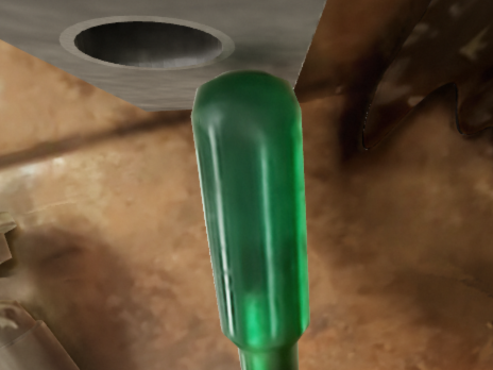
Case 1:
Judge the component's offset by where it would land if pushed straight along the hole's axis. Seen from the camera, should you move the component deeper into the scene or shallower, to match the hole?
Shallower
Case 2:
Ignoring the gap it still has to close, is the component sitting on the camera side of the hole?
No
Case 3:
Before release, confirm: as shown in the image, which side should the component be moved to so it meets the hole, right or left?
Left
